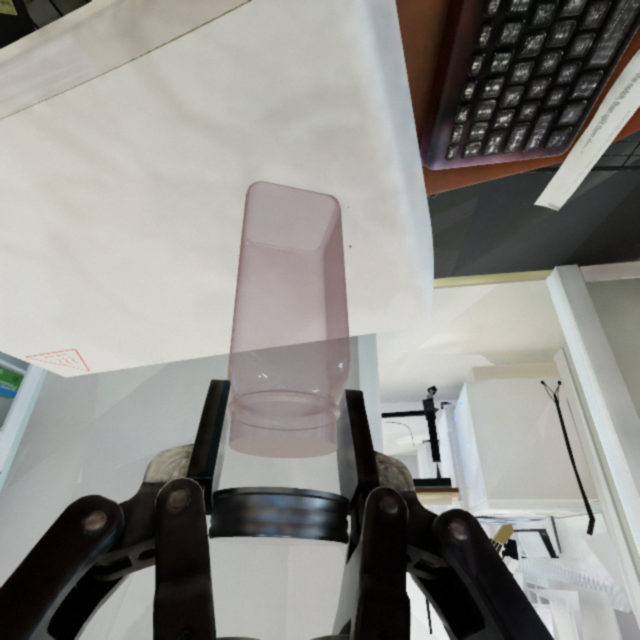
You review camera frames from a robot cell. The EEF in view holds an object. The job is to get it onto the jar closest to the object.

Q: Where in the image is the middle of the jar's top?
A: (283, 448)

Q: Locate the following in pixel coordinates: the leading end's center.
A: (280, 499)

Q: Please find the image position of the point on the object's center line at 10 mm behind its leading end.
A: (278, 534)

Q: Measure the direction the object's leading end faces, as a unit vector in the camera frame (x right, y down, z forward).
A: [0.03, -0.84, 0.55]

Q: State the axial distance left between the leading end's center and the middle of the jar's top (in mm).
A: 16 mm

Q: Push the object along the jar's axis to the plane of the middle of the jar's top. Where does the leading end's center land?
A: (284, 447)

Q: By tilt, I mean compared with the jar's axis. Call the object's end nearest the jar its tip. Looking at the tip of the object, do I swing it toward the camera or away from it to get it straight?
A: Toward

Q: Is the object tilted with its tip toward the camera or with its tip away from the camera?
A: It's tilted 3.2° with its tip away from the camera.

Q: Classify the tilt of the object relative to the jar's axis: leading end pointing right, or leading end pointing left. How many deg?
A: Right, 1.0°

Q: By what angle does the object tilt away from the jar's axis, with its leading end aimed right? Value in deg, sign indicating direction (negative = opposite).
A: 1.0

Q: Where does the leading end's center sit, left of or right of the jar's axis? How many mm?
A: 0 mm

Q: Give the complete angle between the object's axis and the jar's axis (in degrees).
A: 3.4°
